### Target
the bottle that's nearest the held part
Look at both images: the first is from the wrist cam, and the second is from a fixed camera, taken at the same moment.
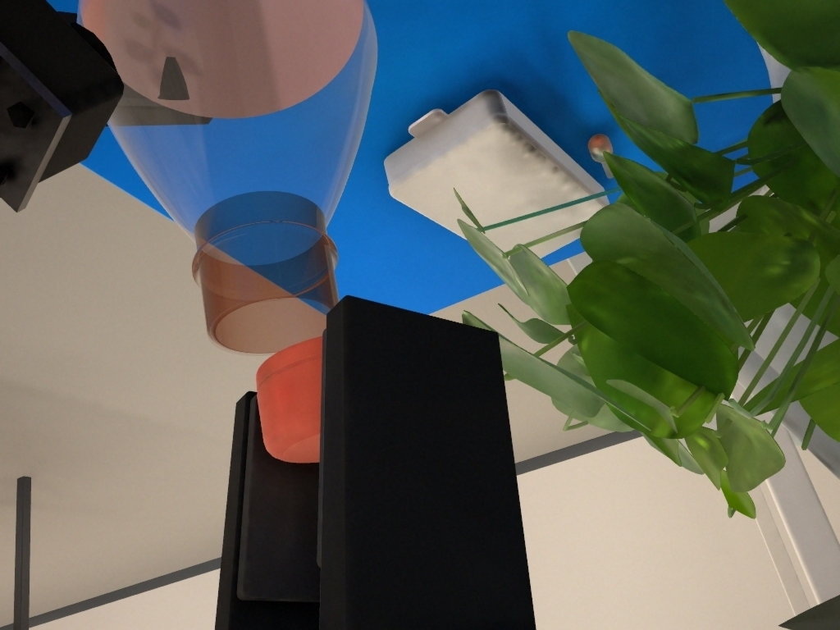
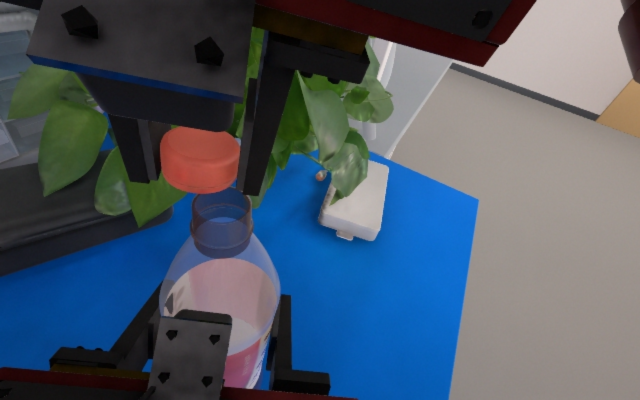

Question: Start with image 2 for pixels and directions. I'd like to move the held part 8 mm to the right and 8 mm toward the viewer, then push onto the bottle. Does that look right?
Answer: Not yet. Tilt the held part's rear end 4° to the left and 2° toward the viewer, pivoting on its leading end. Then make that move, and push it straight on.
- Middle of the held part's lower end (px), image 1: (338, 361)
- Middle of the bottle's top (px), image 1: (276, 327)
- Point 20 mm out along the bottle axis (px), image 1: (290, 426)
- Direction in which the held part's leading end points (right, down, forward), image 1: [-0.22, -0.91, 0.36]
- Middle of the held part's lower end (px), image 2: (201, 171)
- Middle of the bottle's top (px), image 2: (222, 203)
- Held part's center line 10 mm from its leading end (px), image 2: (201, 151)
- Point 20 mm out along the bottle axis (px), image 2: (222, 167)
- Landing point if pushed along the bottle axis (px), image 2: (202, 191)
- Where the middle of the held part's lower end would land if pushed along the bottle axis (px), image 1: (328, 306)
